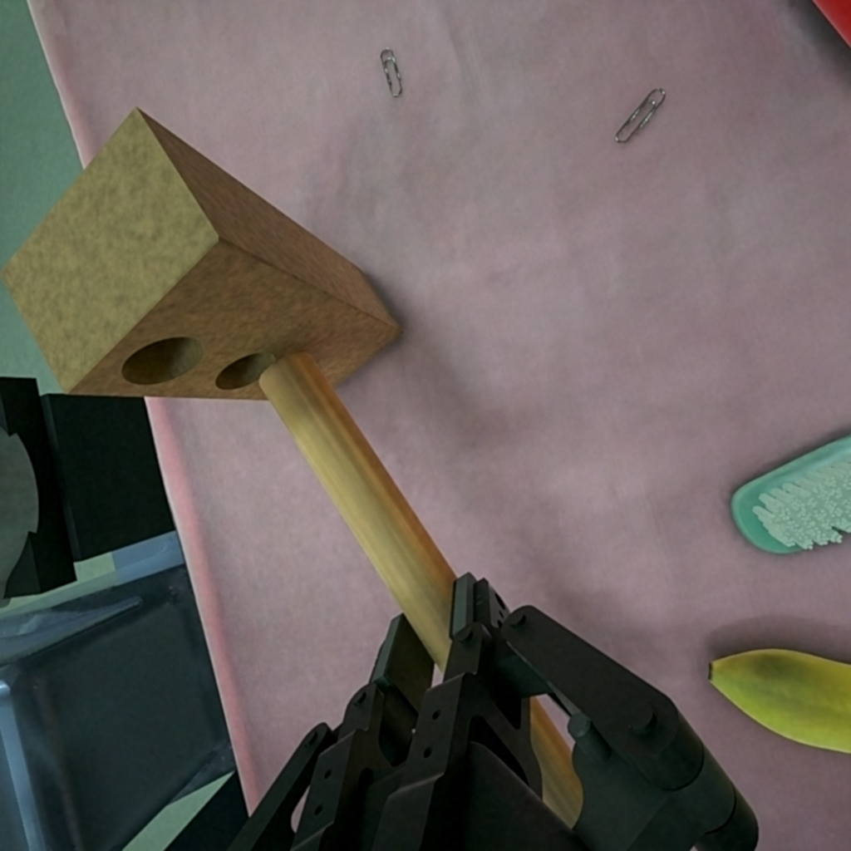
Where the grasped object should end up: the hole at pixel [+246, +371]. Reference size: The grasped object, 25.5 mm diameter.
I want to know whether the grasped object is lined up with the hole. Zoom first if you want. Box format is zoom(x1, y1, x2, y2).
zoom(170, 310, 430, 570)
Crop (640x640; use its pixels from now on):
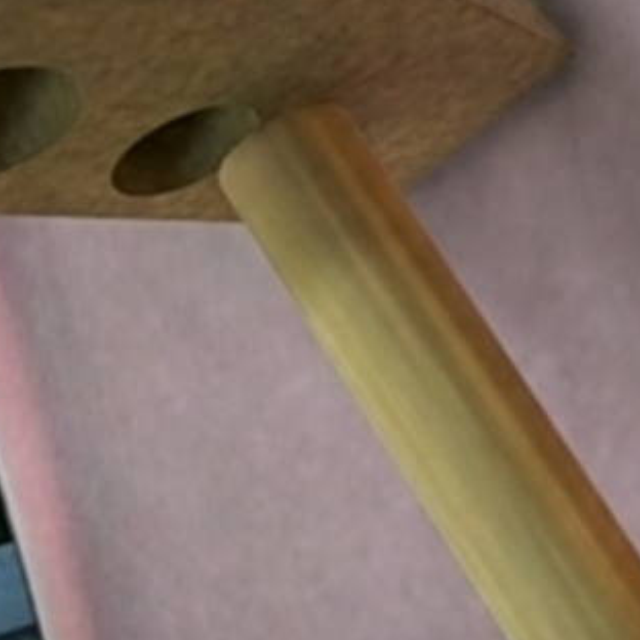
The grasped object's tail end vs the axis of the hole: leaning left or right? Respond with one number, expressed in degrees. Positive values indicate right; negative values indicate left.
0.6
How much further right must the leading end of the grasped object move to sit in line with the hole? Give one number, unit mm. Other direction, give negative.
-14.4
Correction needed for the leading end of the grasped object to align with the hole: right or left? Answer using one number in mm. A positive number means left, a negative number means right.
14.4
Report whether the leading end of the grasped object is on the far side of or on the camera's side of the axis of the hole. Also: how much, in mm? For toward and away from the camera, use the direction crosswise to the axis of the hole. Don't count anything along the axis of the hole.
1.2 mm to the far side
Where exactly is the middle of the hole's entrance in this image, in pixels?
x=187, y=152
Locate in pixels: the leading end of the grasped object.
x=283, y=145
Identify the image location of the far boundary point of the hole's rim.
x=206, y=177
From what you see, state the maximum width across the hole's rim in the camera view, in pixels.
160
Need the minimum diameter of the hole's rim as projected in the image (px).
68
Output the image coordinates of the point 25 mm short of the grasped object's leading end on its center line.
x=357, y=261
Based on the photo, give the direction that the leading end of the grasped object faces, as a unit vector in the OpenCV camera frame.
[-0.56, -0.82, 0.12]
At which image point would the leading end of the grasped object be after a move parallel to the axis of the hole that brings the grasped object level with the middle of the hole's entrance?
x=263, y=115
